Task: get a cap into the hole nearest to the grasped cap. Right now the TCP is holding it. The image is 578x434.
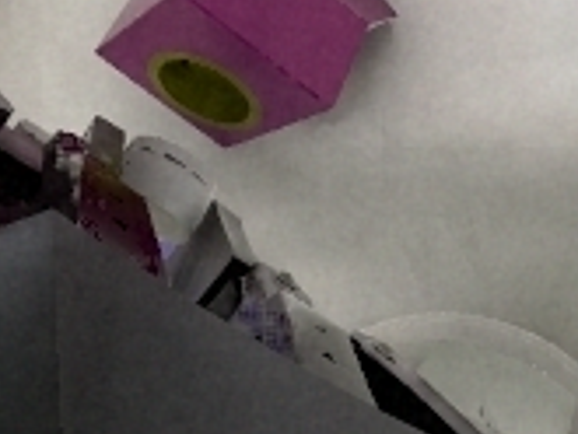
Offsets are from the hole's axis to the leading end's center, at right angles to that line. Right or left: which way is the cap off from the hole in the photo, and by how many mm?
Right, 1.8 mm
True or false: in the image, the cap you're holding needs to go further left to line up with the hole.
True
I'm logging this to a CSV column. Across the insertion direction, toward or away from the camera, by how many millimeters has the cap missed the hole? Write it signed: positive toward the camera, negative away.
2.9
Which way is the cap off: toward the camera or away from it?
Toward the camera, 2.9 mm.
